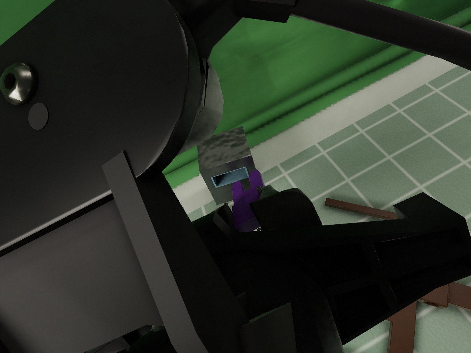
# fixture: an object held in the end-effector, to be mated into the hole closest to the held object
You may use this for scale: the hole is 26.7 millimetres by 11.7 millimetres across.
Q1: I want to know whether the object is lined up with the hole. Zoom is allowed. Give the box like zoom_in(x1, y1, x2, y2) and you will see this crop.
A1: zoom_in(190, 140, 300, 250)
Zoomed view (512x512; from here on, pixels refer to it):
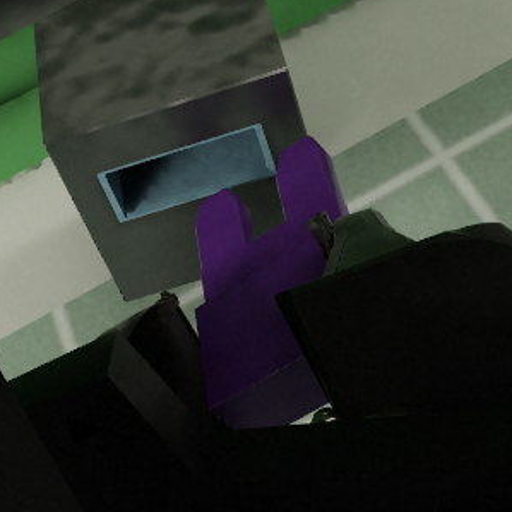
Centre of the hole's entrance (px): (188, 174)
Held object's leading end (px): (257, 174)
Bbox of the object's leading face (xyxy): [194, 130, 322, 216]
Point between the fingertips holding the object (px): (273, 298)
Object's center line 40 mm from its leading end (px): (297, 349)
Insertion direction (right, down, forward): [-0.15, -0.67, 0.72]
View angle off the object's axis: 40 deg
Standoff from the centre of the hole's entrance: 4.2 mm
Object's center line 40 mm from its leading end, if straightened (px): (307, 361)
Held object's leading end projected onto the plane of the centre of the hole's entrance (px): (253, 157)
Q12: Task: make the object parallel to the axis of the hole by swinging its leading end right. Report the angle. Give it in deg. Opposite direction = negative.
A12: -2
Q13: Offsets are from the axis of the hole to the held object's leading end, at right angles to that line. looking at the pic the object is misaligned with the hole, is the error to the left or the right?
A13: to the right
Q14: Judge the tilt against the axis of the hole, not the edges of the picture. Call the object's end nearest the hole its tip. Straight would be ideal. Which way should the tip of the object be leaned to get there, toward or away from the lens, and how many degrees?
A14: Toward the lens, 5°
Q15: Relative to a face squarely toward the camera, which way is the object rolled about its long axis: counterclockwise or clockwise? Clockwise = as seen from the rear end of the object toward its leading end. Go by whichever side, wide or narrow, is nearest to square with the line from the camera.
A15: Counterclockwise
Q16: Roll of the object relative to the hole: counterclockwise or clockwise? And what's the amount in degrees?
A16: Counterclockwise, 20 deg
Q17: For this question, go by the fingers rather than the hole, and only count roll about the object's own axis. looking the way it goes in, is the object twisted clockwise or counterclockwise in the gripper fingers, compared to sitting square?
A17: counterclockwise
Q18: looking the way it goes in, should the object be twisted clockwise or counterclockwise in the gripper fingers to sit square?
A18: clockwise
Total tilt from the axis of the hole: 5 deg
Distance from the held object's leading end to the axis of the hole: 11.5 mm
